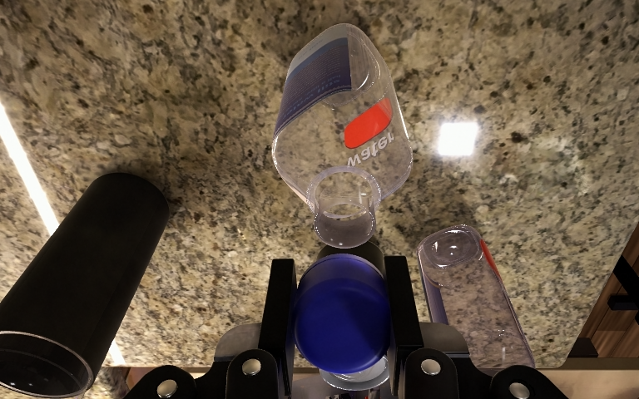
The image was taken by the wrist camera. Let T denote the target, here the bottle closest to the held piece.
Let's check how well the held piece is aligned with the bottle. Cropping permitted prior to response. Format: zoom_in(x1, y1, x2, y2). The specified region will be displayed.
zoom_in(210, 120, 460, 370)
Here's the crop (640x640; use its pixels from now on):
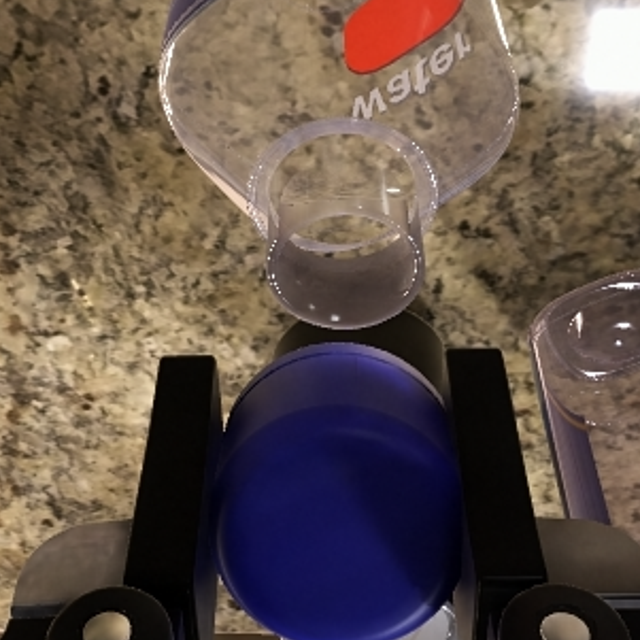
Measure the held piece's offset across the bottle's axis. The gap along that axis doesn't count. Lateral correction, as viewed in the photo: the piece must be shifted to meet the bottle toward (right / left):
Right
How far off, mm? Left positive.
1.7 mm
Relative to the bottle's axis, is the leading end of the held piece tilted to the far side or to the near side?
Far side
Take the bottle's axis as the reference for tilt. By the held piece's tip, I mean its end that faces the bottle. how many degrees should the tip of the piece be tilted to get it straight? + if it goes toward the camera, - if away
+24.9°
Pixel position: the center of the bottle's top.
[345, 270]
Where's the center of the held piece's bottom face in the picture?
[339, 452]
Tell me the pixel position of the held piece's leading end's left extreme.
[223, 455]
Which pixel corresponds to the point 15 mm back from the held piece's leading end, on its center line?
[339, 506]
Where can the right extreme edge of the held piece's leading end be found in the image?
[457, 450]
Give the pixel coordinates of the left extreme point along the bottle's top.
[264, 273]
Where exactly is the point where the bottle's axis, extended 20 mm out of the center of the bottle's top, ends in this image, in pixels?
[348, 360]
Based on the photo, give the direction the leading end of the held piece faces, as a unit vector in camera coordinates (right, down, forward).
[0.06, -0.20, 0.98]
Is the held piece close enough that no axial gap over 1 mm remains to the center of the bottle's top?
No
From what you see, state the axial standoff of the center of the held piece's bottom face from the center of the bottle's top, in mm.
37.6
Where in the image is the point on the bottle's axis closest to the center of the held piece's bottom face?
[352, 455]
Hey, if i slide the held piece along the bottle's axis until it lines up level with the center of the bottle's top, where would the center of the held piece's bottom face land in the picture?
[334, 268]
